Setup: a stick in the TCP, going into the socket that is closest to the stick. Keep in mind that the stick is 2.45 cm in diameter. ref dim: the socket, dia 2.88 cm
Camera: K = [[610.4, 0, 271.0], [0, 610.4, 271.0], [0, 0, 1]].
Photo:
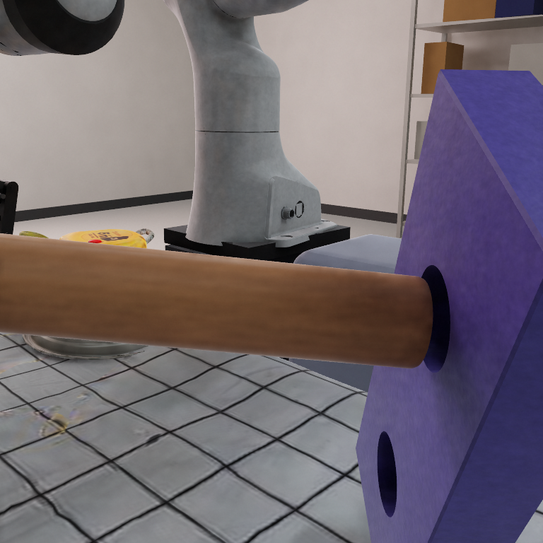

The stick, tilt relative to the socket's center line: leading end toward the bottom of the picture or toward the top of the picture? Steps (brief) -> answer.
Leading end at (417, 322)
50 mm back along its center line: (230, 304)
If it were straight, that would be at (229, 323)
The difference has a component of 18.9 px toward the top of the picture
At about 3.86 px/mm, that's 18.9 / 3.86 = 4.9 mm
Its rear end leans asin(4.9 / 50) = 6° that way, so its leading end points toward the bottom of the picture
So: Down

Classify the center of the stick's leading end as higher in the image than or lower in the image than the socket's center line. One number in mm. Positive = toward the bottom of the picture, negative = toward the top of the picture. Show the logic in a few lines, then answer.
Leading end at (417, 322), socket at (431, 318)
Gap along the axis ≈ 4.3 mm
Pushed straight in, it lands at (433, 322)
Its miss has a component of 4.0 px toward the bottom of the picture
Scale that way ≈ 3.76 px/mm
Offset = 4.0 / 3.76 = 1.1 mm
So: 1.1

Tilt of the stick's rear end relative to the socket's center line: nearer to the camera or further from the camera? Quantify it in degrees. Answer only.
Nearer, 3 degrees

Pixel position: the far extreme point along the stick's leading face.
(403, 322)

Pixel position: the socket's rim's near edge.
(450, 318)

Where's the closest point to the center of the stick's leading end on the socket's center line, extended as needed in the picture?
(415, 318)
